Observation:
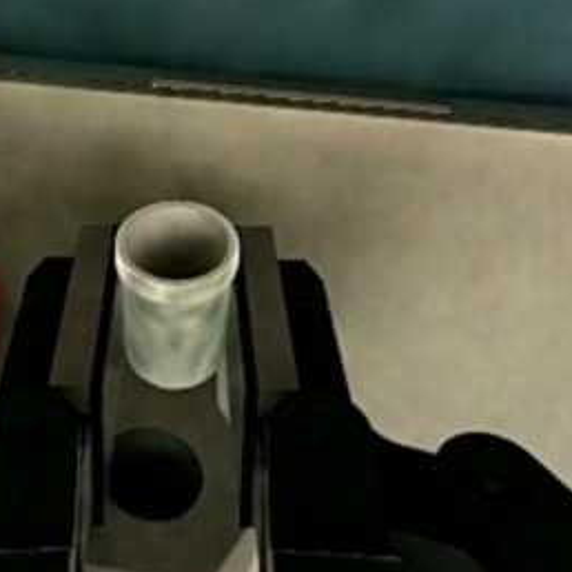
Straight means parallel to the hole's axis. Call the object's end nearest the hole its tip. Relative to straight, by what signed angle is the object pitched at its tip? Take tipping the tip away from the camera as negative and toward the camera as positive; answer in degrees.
-4°
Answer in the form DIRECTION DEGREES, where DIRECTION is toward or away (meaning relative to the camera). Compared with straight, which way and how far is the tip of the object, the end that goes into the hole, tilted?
away 4
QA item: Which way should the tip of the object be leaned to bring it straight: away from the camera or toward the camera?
The tip should be leaned 4° toward the camera.
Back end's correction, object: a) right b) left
a
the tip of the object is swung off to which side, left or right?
right
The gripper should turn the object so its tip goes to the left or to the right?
So the tip goes to the left.
